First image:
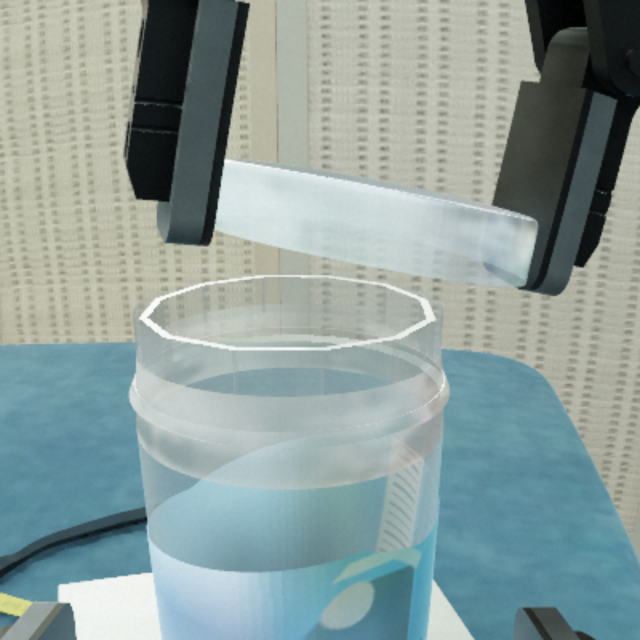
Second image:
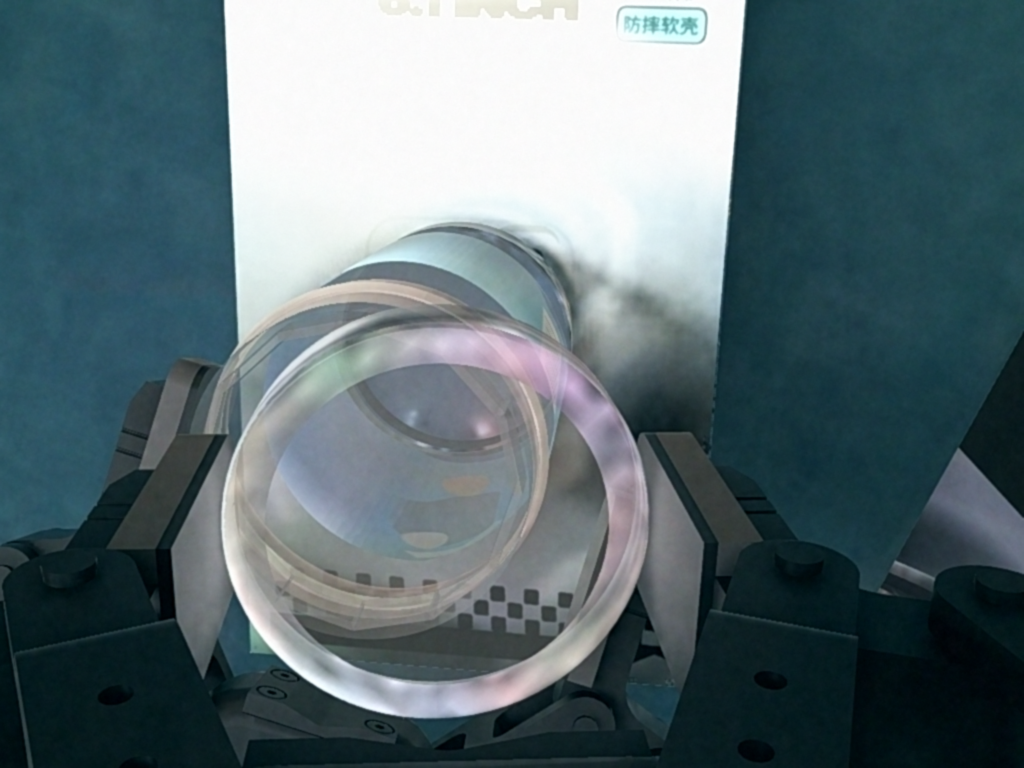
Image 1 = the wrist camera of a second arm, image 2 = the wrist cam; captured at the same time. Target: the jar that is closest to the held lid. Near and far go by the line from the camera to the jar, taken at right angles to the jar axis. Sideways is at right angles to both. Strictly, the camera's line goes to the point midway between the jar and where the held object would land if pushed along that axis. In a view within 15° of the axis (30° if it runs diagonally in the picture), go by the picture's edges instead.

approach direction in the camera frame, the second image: [0.10, -0.26, 0.96]
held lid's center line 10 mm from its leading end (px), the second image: (439, 528)
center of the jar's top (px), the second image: (355, 476)

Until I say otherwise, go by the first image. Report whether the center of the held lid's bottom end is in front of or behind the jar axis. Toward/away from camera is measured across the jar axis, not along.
behind

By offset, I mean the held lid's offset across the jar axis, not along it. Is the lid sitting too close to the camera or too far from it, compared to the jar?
Too far
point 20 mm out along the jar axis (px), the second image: (319, 529)

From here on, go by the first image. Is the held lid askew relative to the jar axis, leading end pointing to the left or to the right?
left

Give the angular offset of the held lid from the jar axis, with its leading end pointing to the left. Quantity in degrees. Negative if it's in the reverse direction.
10
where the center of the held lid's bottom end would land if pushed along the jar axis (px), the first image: (364, 299)
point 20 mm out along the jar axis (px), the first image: (284, 187)
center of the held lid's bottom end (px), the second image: (438, 501)
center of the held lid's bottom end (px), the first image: (365, 244)
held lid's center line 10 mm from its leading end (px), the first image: (375, 187)

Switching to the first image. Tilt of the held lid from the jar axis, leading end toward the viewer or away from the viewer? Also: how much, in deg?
4° toward

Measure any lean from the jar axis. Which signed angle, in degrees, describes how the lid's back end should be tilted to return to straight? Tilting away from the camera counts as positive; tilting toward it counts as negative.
-4°

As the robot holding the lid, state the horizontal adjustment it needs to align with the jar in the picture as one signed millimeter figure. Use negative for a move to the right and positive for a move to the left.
+13 mm
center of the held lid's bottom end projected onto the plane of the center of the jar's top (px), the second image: (449, 477)
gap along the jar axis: 1.0 cm
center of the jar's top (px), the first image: (286, 305)

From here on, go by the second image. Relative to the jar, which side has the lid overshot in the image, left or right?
Right

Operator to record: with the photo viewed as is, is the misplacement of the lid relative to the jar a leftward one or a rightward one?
Rightward

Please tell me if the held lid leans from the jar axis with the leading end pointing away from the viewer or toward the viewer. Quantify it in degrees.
6° away

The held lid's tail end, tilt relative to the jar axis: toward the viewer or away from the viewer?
toward
